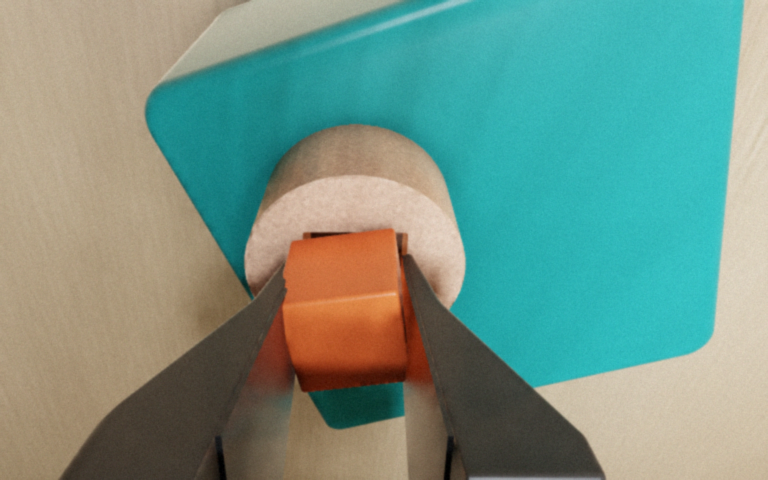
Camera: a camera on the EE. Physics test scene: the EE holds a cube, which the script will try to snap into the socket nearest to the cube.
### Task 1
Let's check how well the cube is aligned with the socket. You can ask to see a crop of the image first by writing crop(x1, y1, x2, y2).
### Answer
crop(230, 180, 420, 370)
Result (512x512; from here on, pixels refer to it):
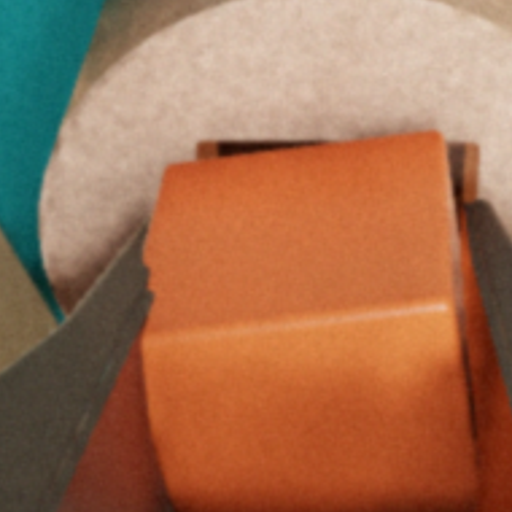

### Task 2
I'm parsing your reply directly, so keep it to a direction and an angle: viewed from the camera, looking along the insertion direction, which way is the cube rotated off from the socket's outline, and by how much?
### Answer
counterclockwise 9°

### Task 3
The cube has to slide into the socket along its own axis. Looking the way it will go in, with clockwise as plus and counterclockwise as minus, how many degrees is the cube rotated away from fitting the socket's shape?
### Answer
-9°
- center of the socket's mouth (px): [339, 255]

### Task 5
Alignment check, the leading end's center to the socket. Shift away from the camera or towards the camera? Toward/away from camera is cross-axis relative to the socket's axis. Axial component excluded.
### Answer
away
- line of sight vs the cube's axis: 36°
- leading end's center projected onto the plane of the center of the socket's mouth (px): [327, 244]
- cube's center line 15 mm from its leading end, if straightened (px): [323, 351]

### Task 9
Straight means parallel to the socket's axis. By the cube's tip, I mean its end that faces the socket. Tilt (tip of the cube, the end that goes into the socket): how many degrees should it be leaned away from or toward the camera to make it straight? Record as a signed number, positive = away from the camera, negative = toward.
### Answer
-2°

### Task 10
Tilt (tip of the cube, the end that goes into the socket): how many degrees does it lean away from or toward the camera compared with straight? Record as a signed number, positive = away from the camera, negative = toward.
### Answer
2°
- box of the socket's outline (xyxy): [194, 140, 480, 358]
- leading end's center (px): [326, 258]
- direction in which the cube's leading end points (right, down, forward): [-0.01, -0.53, 0.85]
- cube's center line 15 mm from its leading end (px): [320, 347]
